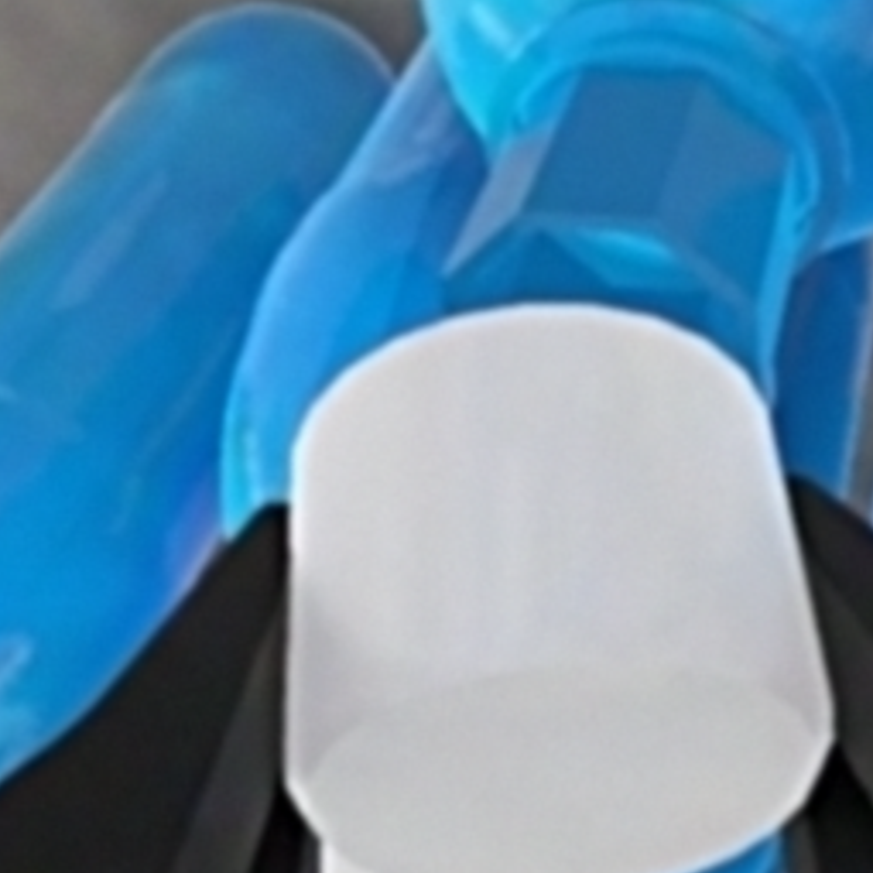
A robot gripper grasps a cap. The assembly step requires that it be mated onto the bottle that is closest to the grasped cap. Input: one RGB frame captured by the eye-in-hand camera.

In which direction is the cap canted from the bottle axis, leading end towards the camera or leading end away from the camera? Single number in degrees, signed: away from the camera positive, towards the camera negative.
-1.8

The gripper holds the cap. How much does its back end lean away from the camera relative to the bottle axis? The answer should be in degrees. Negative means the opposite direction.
+1.8

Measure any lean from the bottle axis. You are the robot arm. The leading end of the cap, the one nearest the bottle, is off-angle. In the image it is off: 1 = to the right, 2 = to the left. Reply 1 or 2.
2

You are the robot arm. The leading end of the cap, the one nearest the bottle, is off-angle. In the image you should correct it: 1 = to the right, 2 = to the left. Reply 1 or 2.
1

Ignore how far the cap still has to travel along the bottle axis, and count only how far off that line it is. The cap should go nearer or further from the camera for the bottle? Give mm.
Further, 3.5 mm.

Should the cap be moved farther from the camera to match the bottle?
Yes
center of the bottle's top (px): (599, 346)
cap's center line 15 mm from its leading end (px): (551, 665)
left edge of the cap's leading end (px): (294, 449)
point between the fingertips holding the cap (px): (536, 560)

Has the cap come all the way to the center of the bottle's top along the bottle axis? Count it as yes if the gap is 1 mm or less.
no
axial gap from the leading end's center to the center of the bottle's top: 17.7 mm
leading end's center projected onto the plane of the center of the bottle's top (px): (594, 305)
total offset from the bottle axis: 3.8 mm
